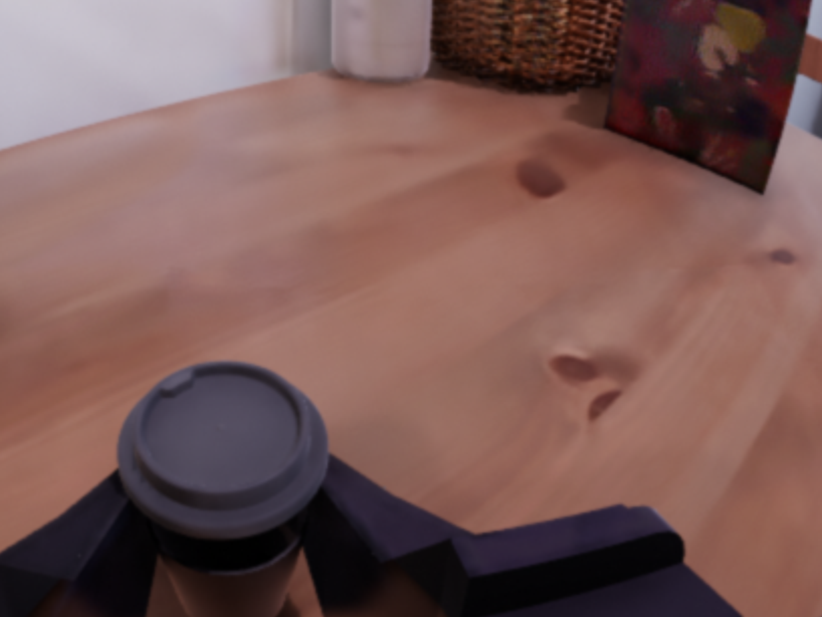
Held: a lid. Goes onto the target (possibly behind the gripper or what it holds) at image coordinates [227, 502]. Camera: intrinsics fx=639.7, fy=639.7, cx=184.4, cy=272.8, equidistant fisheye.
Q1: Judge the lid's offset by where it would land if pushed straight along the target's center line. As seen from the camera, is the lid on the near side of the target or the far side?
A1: far

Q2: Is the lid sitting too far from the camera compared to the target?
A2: Yes

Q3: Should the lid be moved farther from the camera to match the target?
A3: No
